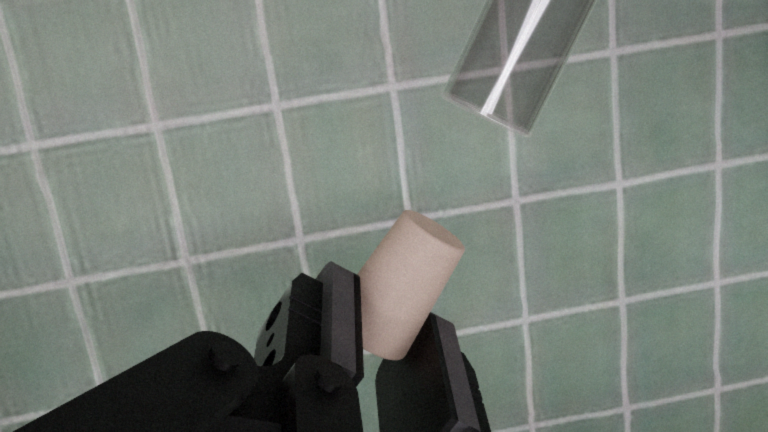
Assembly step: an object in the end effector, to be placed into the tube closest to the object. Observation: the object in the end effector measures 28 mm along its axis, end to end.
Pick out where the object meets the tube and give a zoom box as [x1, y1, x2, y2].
[220, 12, 640, 432]
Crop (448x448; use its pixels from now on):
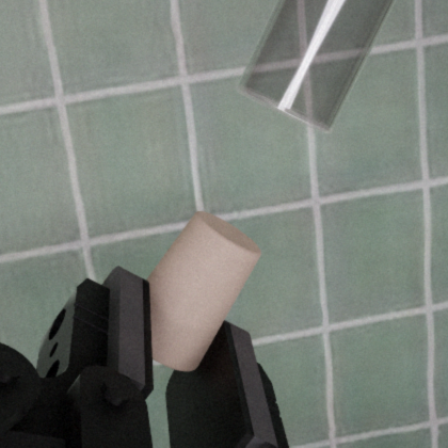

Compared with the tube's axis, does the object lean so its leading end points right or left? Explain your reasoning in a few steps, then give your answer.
Leading end at (229, 231)
20 mm back along its center line: (176, 312)
If it were straight, that would be at (187, 318)
The difference has a component of 12.1 px left
At about 4.96 px/mm, that's 12.1 / 4.96 = 2.4 mm
Its back end leans asin(2.4 / 20) = 7° that way, so its leading end points right
Final answer: right
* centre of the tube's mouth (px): (282, 112)
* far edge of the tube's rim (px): (283, 110)
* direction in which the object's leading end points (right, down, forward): [0.52, -0.83, -0.21]
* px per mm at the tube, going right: 5.4
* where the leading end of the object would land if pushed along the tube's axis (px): (286, 113)
